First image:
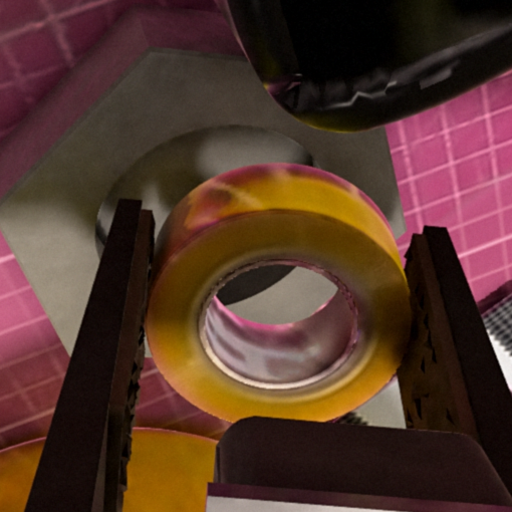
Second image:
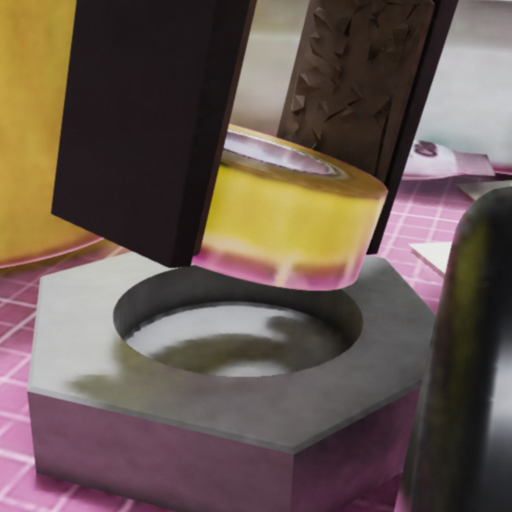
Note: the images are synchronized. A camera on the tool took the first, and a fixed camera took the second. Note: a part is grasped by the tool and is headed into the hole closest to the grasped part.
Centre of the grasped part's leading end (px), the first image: [274, 269]
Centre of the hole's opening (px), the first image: [214, 223]
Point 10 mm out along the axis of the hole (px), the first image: [226, 257]
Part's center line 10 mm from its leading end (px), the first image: [277, 304]
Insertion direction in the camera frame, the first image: [-0.23, -0.50, 0.83]
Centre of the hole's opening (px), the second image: [237, 311]
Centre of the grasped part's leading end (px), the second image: [231, 237]
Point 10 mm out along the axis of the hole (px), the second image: [239, 263]
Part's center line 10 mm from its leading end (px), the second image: [248, 182]
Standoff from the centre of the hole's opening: 18.1 mm
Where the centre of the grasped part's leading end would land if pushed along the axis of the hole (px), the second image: [229, 330]
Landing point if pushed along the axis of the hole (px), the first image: [249, 205]
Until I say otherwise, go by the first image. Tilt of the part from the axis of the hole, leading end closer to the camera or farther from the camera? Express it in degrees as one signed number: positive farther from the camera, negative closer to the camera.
12
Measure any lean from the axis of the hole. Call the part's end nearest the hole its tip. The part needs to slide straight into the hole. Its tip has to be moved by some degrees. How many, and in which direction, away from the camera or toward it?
12 degrees, toward the camera.
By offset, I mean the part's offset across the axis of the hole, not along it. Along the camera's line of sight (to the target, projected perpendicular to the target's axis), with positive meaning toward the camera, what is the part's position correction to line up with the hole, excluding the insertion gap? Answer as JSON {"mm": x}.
{"mm": -1.1}
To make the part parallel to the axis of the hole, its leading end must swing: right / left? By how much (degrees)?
11° left
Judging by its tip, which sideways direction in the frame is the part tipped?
Right
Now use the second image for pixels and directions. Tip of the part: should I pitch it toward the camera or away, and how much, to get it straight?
Away, 7°
